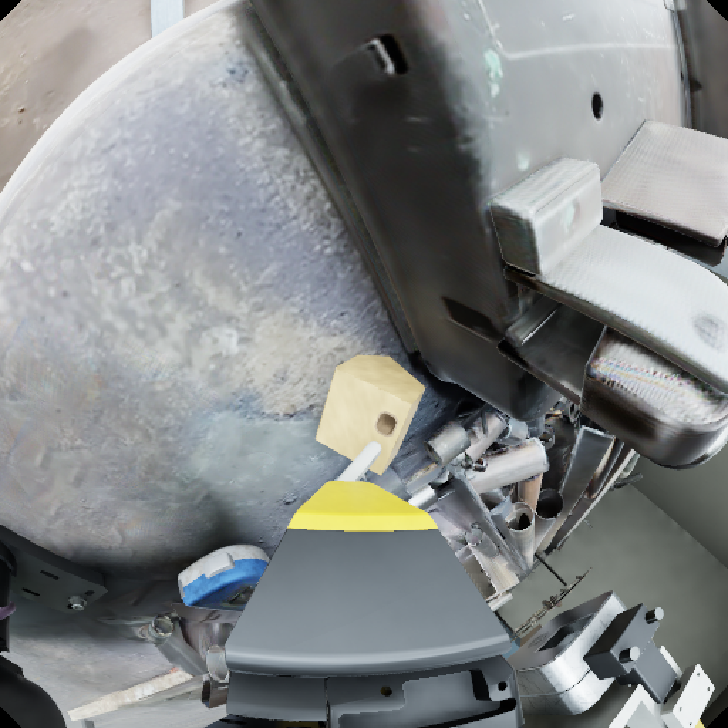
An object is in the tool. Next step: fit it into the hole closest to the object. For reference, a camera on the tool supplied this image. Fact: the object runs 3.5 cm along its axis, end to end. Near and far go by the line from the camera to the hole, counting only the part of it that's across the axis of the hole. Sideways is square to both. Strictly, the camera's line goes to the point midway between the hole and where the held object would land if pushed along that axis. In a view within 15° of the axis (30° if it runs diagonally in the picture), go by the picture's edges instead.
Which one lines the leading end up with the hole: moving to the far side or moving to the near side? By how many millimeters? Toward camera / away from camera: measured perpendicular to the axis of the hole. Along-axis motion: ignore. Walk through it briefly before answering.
Leading end at x=376, y=446, hole at x=386, y=424
Gap along the axis ≈ 25.0 mm
Pushed straight in, it lands at x=397, y=421
Its miss has a component of 9.8 px to the near side
Scale that way ≈ 1.88 px/mm
Offset = 9.8 / 1.88 = 5.2 mm
Final answer: far side, 5.2 mm

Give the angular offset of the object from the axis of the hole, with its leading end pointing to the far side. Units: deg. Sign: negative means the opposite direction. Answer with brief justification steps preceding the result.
Leading end at x=376, y=446
10 mm back along its center line: x=363, y=462
If it were straight, that would be at x=366, y=458
The difference has a component of 6.2 px to the far side
At about 2.11 px/mm, that's 6.2 / 2.11 = 2.9 mm
Its tail end leans asin(2.9 / 10) = 17° that way, so its leading end points to the near side
Final answer: -17
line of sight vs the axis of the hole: 32°
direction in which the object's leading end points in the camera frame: [0.53, -0.46, 0.71]
